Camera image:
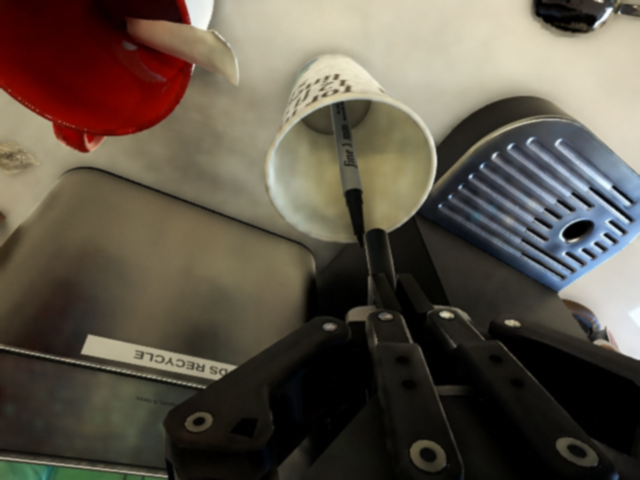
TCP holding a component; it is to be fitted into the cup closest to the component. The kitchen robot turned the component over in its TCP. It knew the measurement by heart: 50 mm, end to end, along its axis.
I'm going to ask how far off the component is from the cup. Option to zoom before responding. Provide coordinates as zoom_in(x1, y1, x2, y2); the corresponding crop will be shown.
zoom_in(220, 0, 600, 380)
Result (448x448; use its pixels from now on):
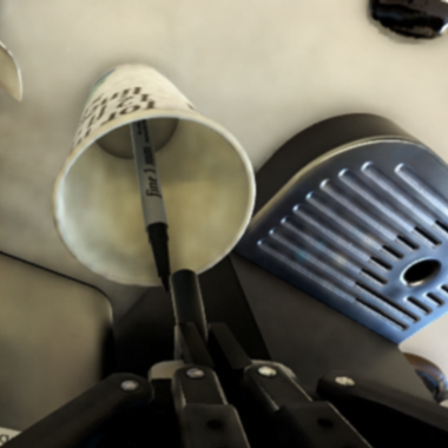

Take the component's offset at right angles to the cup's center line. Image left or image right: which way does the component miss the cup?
Image right

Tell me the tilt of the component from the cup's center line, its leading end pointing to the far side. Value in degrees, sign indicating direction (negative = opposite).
0

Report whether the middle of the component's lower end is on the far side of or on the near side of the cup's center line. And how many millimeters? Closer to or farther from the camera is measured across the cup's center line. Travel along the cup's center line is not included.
far side, 25.0 mm

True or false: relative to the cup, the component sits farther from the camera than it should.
True

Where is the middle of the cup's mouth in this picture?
(154, 212)

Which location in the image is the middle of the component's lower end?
(183, 279)

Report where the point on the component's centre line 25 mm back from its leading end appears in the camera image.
(191, 320)

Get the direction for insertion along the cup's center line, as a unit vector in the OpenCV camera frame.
[-0.06, -0.65, 0.75]

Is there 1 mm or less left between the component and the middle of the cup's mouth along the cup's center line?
no

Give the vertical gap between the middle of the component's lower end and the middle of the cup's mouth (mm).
19.6 mm

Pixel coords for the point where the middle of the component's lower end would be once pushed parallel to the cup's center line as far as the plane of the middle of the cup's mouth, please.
(176, 252)

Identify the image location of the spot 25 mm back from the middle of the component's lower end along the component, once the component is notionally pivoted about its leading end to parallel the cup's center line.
(194, 319)
